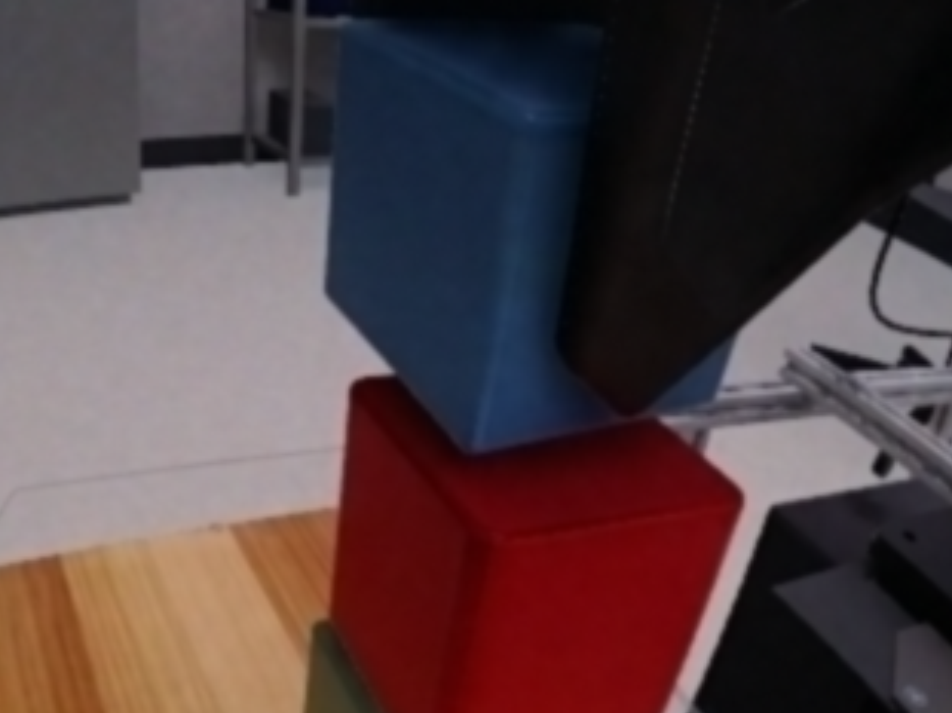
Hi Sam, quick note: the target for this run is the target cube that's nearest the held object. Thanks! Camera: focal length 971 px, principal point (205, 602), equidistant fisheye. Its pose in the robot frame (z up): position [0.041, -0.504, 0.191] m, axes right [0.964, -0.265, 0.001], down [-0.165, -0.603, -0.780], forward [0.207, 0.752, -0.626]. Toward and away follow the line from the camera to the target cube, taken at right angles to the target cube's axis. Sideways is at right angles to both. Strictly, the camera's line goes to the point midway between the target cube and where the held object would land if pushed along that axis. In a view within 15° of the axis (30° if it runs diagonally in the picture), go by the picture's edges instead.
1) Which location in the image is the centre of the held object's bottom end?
(516, 347)
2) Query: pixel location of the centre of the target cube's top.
(545, 431)
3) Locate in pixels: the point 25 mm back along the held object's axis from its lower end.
(561, 103)
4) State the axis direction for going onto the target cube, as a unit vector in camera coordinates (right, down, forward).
[0.00, 0.78, 0.63]
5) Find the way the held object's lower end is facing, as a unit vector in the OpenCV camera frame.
[0.01, 0.69, 0.73]
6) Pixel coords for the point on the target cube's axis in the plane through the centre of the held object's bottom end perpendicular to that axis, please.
(554, 388)
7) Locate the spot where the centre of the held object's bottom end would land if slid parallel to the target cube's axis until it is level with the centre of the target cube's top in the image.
(509, 388)
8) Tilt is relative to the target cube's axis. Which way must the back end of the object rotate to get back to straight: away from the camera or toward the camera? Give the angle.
Away from the camera, 7.6°
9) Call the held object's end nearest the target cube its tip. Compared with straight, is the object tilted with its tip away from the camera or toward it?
It's tilted with its tip away from the camera.
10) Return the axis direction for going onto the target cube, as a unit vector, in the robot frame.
[0.00, 0.00, -1.00]
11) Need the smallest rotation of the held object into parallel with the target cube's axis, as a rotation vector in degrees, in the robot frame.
[-7, 3, 0]
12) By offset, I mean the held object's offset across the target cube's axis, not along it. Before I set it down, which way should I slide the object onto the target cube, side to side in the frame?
Right
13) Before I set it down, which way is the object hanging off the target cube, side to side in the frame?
Left
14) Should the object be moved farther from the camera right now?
No
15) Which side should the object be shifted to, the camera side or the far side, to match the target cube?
The camera side, 7.7 mm.
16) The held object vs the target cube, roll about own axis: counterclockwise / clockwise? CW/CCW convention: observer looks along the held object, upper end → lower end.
Counterclockwise
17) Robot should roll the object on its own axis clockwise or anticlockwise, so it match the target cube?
clockwise
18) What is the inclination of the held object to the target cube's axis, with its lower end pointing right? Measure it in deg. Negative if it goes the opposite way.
-2.3
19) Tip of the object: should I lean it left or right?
Right.
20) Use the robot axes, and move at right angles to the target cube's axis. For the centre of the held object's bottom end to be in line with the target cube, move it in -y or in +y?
-y
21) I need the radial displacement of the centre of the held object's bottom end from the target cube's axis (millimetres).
8.8 mm
